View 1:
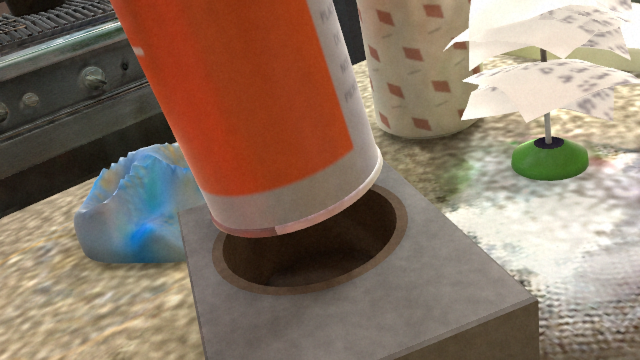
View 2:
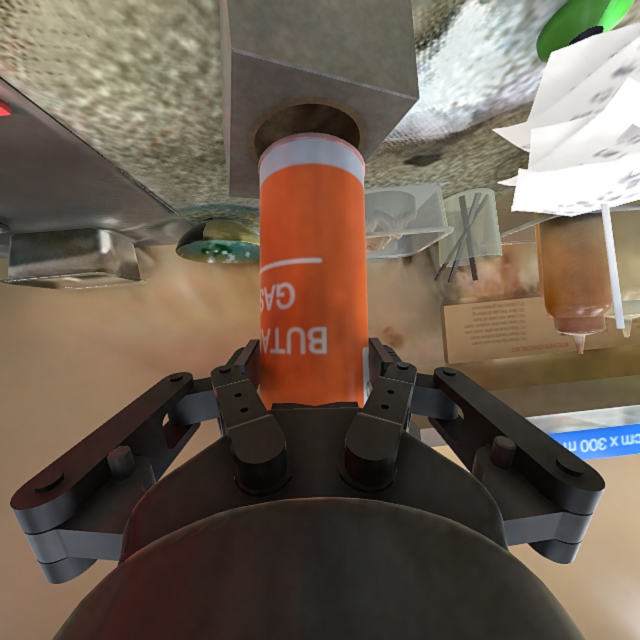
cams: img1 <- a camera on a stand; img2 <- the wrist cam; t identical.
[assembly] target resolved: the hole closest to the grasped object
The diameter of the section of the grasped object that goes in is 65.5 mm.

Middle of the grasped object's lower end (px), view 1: [296, 184]
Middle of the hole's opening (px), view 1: [308, 228]
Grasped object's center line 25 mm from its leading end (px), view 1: [272, 123]
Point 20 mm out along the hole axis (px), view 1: [297, 183]
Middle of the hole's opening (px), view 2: [307, 148]
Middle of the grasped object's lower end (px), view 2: [312, 173]
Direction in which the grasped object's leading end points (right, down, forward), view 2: [-0.02, -1.00, 0.06]
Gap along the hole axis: 17.9 mm
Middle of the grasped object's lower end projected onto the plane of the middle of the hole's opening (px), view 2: [309, 145]
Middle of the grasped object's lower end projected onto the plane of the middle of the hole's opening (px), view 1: [306, 224]
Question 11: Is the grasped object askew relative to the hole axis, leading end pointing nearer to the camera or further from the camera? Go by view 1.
Nearer
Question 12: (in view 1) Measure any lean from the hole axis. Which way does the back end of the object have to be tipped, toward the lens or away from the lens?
Toward the lens
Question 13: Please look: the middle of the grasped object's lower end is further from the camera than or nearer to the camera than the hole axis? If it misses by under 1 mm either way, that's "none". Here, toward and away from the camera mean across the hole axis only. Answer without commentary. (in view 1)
Further
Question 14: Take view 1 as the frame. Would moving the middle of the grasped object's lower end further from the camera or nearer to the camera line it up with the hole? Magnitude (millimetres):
Nearer, 3.0 mm
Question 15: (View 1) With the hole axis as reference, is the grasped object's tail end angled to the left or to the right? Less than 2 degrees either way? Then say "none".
Left
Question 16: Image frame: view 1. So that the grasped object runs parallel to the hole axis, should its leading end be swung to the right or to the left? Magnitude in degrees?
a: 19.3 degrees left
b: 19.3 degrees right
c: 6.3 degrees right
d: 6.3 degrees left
d
